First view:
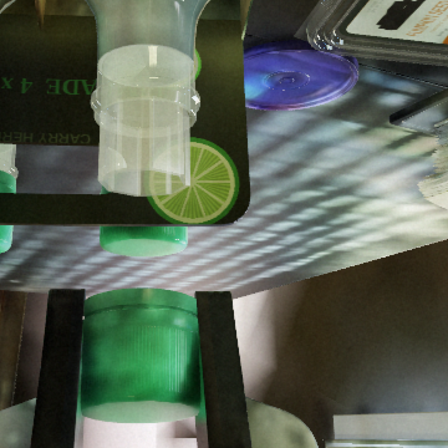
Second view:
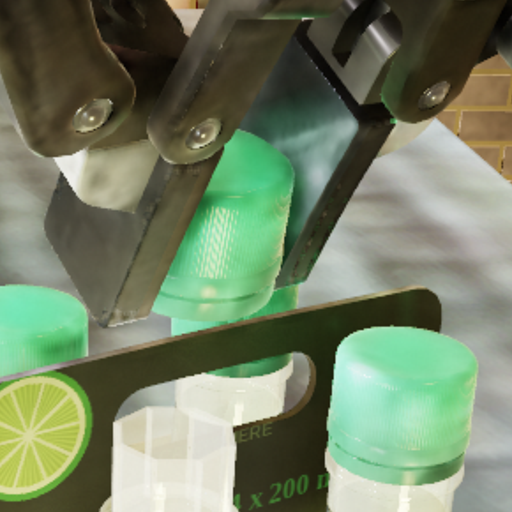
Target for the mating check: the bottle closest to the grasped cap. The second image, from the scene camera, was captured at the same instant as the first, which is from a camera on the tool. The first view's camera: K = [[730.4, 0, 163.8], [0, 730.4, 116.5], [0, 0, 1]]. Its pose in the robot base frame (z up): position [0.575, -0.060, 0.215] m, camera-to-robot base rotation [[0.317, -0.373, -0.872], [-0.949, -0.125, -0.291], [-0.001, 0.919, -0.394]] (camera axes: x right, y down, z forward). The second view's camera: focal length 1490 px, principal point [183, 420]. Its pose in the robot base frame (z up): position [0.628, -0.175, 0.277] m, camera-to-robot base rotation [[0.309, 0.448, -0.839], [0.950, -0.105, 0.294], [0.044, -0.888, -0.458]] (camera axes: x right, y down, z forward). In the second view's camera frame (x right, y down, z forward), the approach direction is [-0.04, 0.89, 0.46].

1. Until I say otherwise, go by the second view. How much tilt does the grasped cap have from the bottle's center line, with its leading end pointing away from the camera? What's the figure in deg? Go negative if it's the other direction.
8
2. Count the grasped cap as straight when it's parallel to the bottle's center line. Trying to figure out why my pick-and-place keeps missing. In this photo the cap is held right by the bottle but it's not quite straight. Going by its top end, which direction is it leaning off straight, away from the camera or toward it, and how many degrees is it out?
Toward the camera, 8°
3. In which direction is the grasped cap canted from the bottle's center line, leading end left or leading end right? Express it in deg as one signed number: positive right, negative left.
-5
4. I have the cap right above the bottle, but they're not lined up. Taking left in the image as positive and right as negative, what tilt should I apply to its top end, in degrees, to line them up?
5°
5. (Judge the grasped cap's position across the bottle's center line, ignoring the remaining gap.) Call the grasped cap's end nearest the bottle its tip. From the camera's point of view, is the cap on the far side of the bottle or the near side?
The near side
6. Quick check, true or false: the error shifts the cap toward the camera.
True
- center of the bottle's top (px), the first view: [144, 183]
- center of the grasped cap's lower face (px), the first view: [140, 307]
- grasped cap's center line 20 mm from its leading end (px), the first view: [140, 409]
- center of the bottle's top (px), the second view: [173, 434]
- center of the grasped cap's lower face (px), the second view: [191, 278]
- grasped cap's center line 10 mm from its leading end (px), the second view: [200, 221]
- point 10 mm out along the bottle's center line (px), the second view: [176, 379]
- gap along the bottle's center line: 27.9 mm
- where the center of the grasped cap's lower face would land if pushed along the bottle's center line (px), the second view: [183, 438]
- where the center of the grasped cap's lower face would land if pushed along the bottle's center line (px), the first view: [142, 180]
